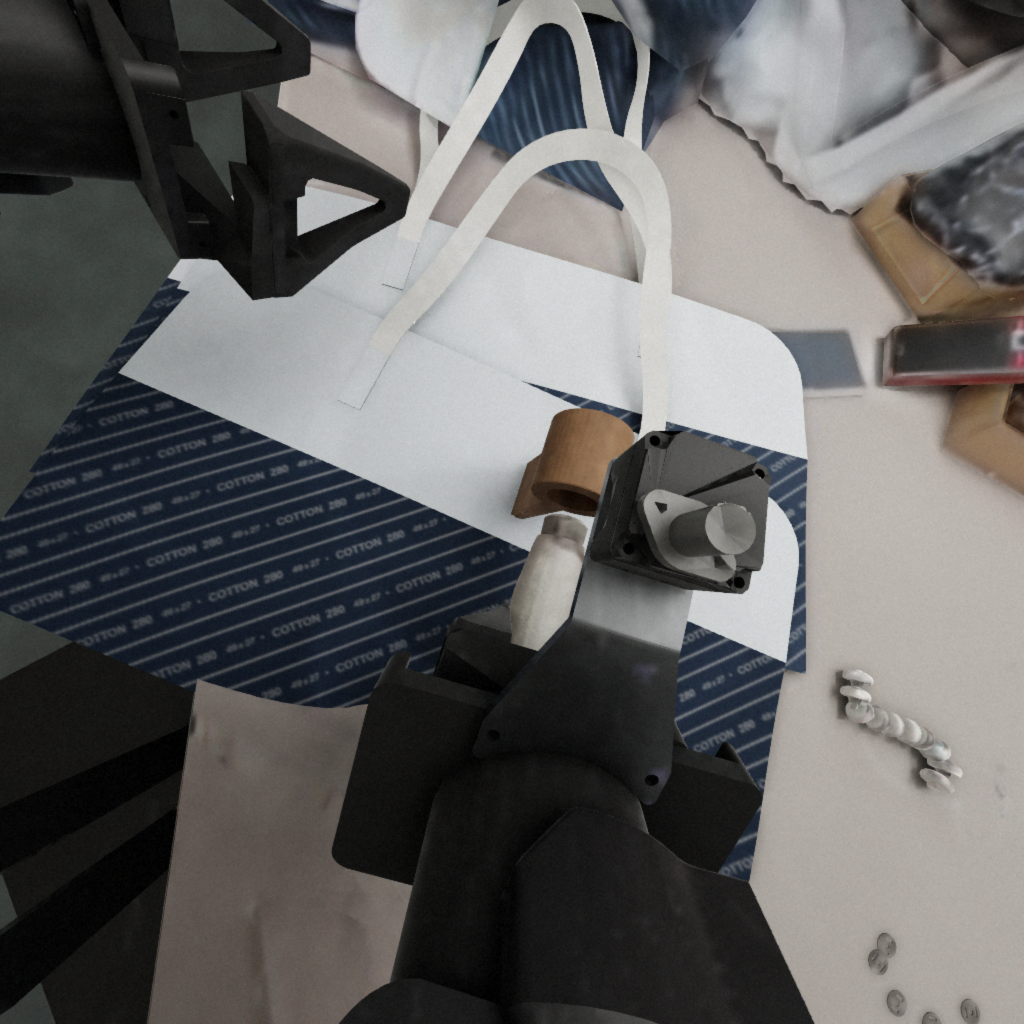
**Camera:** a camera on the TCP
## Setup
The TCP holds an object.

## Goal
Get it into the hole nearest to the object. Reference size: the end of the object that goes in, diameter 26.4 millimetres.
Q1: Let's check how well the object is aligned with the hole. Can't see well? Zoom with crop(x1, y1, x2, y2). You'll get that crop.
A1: crop(420, 430, 690, 700)
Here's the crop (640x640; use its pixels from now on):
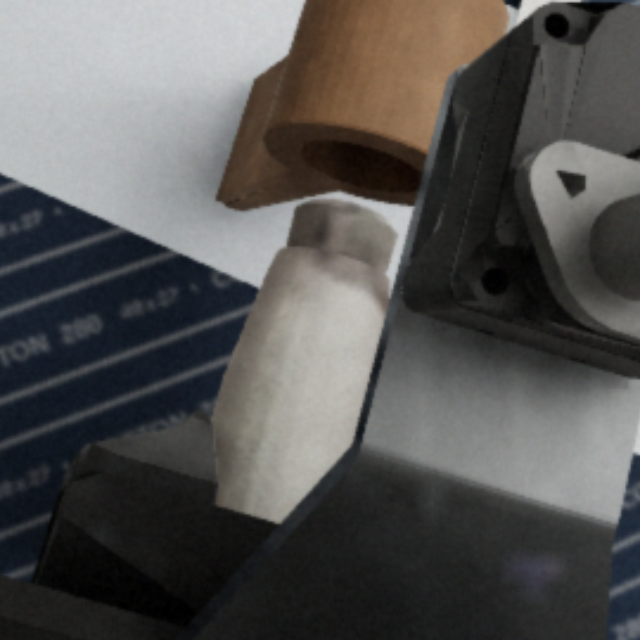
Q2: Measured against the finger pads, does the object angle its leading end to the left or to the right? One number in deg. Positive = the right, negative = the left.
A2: 1
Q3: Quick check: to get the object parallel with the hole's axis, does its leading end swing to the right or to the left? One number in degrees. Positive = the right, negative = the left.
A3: 1
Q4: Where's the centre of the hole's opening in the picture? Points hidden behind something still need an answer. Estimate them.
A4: (361, 167)
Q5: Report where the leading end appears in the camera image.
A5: (348, 214)
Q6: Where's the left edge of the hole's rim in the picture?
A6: (298, 150)
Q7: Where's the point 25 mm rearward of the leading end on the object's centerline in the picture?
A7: (317, 326)
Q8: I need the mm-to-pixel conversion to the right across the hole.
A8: 4.7
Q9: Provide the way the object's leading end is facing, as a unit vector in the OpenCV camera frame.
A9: [0.29, -0.92, 0.27]
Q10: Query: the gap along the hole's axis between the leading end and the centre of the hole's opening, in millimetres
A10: 10.2
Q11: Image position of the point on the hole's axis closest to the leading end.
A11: (348, 211)
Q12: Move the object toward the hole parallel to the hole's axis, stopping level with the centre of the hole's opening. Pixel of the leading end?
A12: (360, 171)
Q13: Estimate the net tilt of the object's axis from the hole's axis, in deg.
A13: 1
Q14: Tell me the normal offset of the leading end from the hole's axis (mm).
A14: 2.3
